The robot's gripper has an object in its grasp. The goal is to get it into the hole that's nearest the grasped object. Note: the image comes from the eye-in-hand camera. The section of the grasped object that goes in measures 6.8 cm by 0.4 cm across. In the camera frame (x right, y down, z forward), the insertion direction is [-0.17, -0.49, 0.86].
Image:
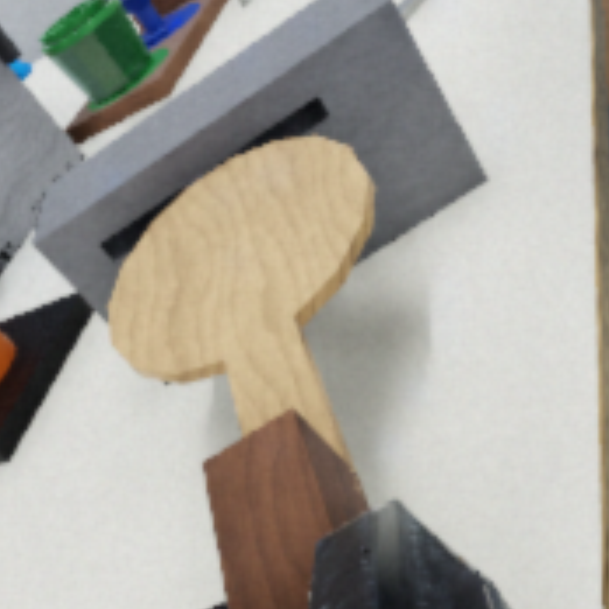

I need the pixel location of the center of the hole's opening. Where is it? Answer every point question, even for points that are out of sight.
(212, 181)

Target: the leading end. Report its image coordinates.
(212, 178)

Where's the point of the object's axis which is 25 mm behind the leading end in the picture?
(228, 229)

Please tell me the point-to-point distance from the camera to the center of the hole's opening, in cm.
21.5 cm

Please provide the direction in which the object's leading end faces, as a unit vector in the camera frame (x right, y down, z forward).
[-0.22, -0.58, 0.78]

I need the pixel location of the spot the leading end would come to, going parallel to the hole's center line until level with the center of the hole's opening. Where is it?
(211, 172)

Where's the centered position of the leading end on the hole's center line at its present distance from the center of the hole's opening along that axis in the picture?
(214, 187)

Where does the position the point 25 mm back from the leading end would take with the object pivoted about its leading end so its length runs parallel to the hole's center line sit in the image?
(221, 218)

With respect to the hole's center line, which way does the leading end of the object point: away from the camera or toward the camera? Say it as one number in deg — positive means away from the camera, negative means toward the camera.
-7

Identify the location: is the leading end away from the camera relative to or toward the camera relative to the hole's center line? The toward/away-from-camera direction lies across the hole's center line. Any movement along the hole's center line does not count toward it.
toward

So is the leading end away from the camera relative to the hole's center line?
no

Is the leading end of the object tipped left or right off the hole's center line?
left

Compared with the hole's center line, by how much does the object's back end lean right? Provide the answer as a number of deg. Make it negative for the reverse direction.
2

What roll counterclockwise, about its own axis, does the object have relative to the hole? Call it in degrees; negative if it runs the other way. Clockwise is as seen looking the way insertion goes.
1

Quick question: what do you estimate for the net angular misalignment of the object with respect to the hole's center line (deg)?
8°
